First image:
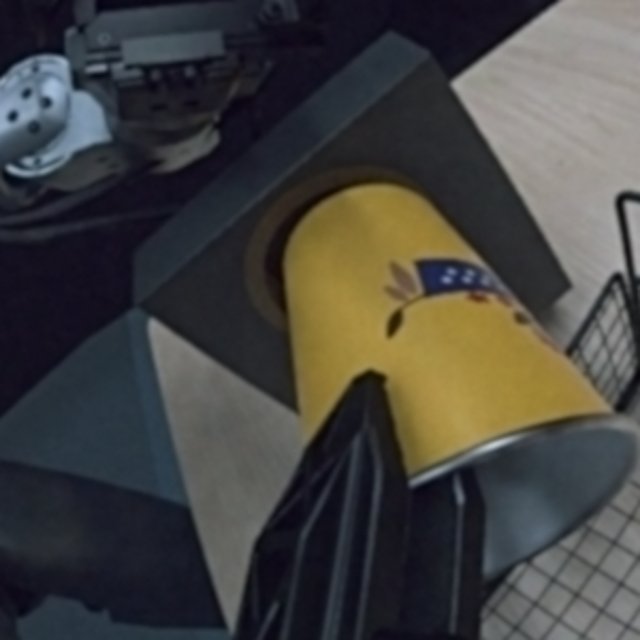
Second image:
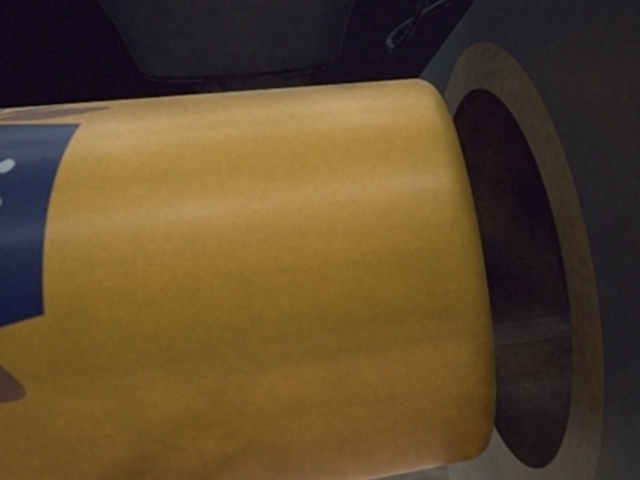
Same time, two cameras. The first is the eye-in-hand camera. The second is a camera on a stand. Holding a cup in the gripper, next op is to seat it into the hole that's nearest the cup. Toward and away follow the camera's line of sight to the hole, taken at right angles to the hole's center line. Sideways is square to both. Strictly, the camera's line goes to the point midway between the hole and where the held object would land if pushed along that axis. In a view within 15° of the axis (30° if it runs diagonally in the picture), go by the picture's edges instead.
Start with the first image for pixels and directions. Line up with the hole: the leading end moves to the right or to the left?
Left
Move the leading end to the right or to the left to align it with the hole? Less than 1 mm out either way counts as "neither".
Left
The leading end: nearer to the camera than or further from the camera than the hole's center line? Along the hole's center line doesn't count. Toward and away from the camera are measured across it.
Nearer
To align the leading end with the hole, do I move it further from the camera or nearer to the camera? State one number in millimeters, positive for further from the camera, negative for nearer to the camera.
5.5
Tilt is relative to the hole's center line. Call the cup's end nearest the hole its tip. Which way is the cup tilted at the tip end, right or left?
Right
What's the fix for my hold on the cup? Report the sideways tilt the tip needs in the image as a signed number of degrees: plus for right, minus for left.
-5°
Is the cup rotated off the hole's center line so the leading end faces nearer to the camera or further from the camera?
Nearer
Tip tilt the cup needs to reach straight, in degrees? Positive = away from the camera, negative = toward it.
+2°
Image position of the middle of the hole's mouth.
[347, 260]
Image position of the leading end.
[363, 252]
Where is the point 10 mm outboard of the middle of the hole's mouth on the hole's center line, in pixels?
[355, 275]
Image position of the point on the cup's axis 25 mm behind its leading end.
[384, 296]
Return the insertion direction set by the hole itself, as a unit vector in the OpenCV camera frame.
[-0.28, -0.44, 0.85]
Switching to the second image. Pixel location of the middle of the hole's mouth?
[487, 273]
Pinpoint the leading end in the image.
[454, 262]
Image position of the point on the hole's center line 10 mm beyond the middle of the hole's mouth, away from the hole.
[431, 280]
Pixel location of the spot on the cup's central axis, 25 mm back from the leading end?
[304, 281]
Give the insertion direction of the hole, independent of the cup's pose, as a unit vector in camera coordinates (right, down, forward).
[0.99, -0.13, -0.03]
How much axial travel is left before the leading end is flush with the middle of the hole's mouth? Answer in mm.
7.5 mm
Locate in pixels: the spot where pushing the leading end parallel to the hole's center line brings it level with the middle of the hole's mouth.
[499, 256]
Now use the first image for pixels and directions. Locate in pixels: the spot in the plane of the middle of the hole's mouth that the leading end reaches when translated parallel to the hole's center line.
[357, 241]
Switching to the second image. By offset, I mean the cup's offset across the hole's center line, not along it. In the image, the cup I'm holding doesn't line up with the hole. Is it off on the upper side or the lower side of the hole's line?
upper
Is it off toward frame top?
Yes
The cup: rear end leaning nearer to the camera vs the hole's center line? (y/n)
No
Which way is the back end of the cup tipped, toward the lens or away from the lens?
Away from the lens
